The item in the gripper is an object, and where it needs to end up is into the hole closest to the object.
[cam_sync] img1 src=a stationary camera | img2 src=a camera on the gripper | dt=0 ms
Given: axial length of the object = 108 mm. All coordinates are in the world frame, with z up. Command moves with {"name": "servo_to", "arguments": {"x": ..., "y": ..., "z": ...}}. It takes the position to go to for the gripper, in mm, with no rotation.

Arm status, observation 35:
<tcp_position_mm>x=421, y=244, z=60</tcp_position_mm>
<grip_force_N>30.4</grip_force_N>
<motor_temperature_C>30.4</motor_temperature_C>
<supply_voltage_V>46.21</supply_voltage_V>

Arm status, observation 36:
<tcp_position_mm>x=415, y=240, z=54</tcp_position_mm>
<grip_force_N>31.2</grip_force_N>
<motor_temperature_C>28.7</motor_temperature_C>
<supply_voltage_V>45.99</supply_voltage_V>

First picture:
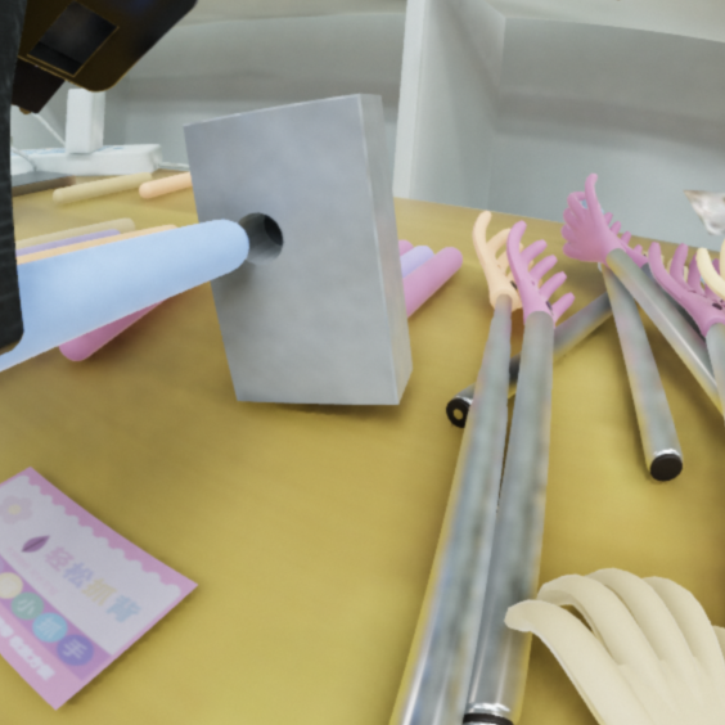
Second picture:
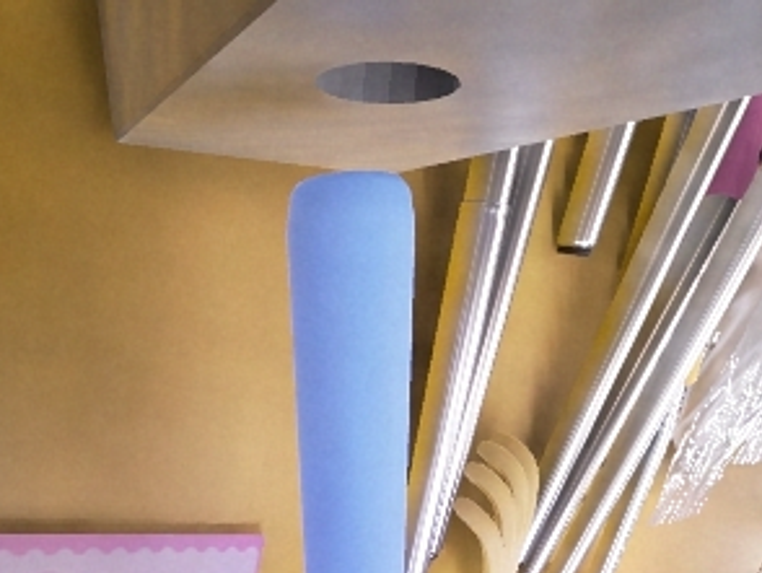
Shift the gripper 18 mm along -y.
{"name": "servo_to", "arguments": {"x": 415, "y": 222, "z": 54}}
